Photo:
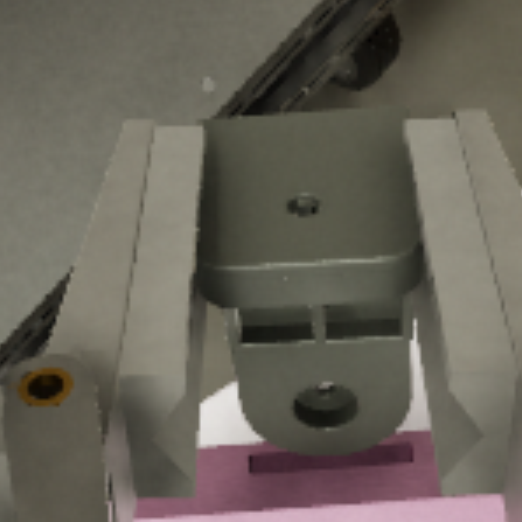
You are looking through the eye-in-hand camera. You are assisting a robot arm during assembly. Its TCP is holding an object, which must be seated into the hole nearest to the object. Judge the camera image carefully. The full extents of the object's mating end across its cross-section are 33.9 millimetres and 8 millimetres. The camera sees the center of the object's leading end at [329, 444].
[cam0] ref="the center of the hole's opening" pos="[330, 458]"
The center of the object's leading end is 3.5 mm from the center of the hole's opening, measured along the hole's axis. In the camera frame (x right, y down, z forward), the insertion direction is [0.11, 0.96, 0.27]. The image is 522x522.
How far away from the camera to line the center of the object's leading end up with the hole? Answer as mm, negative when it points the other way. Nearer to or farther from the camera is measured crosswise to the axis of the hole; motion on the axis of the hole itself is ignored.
0.2

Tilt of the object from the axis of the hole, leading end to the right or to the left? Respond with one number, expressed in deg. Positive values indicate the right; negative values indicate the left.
-0.2

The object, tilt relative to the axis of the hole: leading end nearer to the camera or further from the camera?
Further

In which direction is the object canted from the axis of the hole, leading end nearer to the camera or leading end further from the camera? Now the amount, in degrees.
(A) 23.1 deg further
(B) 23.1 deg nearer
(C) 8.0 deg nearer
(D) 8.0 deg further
A

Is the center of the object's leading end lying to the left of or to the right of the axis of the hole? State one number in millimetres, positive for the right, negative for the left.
0.2
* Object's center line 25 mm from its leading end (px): [322, 362]
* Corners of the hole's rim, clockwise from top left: [248, 454], [410, 442], [415, 462], [247, 475]
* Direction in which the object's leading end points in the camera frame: [0.11, 0.77, 0.63]
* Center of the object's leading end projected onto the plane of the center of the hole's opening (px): [330, 459]
